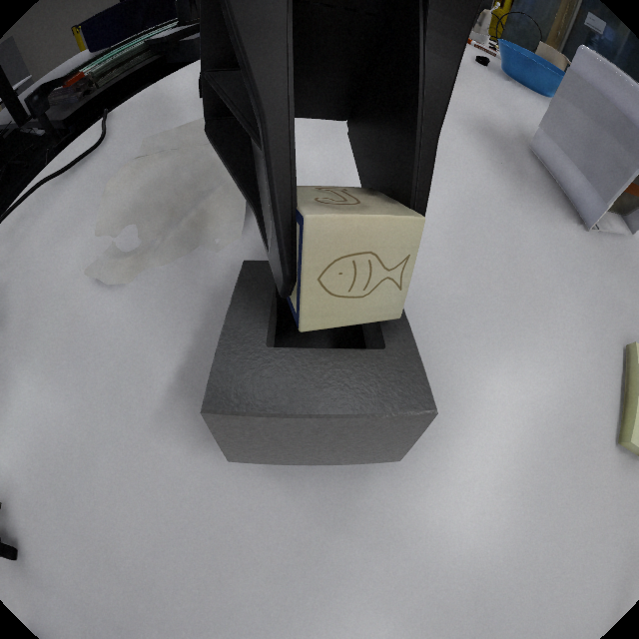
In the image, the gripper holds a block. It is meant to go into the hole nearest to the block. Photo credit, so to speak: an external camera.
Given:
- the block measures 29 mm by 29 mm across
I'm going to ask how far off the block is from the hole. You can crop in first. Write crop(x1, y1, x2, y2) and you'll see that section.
crop(240, 160, 500, 420)
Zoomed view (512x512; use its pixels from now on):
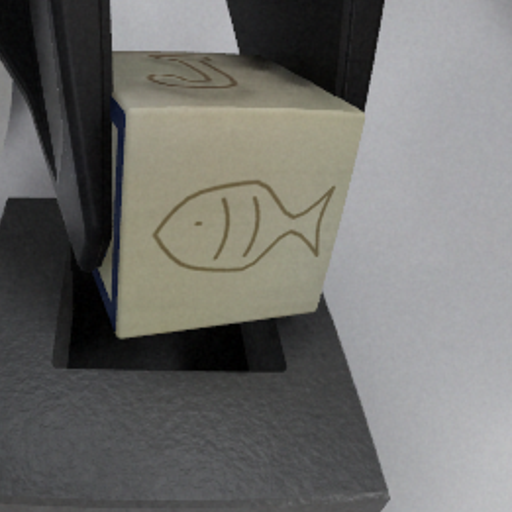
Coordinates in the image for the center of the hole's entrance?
[166, 292]
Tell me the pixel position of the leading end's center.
[187, 267]
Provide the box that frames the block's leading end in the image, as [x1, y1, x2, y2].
[74, 216, 318, 341]
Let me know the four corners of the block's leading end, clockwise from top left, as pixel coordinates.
[74, 229], [237, 216], [318, 313], [116, 341]
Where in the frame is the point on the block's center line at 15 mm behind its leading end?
[198, 175]
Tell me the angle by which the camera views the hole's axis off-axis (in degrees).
50
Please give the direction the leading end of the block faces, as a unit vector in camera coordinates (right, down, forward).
[-0.07, 0.79, 0.60]
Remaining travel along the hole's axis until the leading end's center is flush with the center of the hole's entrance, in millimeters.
2.9 mm
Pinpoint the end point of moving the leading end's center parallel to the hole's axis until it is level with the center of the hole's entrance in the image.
[185, 282]
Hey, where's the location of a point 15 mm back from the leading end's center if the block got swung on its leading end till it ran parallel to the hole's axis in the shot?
[198, 179]
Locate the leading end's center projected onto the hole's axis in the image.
[168, 277]
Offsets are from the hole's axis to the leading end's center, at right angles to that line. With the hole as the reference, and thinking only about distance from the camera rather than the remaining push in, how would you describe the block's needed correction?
Closer to the camera
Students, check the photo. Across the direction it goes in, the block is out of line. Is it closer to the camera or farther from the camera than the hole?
Farther
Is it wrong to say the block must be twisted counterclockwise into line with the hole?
Yes
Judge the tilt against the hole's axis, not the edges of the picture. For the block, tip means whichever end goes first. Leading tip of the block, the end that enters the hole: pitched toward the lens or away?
Toward the lens
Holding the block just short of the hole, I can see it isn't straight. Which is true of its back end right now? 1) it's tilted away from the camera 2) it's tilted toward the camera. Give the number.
1
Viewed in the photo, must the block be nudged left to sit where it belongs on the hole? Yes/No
Yes
